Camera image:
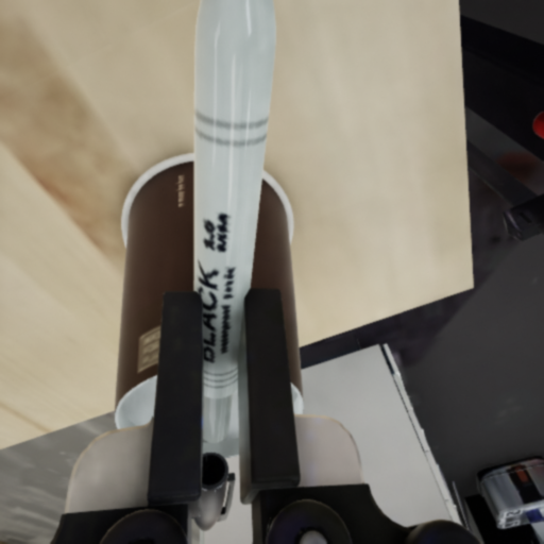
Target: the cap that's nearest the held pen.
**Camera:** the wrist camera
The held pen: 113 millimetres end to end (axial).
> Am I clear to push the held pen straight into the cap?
Yes. It's lined up and straight, so slide it straight in.

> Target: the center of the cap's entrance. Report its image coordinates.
(210, 469)

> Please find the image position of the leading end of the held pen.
(214, 428)

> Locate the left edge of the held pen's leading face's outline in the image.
(199, 428)

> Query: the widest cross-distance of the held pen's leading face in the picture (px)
30 px

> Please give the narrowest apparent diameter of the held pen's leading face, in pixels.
28 px

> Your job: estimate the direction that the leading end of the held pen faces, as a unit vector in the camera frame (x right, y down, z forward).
[-0.12, 0.75, 0.65]

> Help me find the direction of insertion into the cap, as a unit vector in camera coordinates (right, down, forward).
[-0.14, 0.77, 0.63]

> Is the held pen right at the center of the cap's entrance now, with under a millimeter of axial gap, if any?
No

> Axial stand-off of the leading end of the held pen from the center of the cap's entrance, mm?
27.5 mm

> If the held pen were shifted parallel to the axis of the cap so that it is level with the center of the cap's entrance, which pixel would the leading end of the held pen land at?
(210, 469)
